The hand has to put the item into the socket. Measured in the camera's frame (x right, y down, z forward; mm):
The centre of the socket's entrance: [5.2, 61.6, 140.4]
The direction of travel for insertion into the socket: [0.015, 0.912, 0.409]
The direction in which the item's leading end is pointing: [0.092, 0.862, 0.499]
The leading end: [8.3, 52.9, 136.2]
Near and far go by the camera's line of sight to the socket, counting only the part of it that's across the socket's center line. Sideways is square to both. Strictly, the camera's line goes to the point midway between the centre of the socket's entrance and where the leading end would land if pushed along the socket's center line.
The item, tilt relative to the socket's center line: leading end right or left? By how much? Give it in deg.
Right, 4°
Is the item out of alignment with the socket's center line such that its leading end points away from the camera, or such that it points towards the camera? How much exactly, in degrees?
Away, 6°
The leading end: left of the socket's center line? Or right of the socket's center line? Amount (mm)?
Right, 3 mm
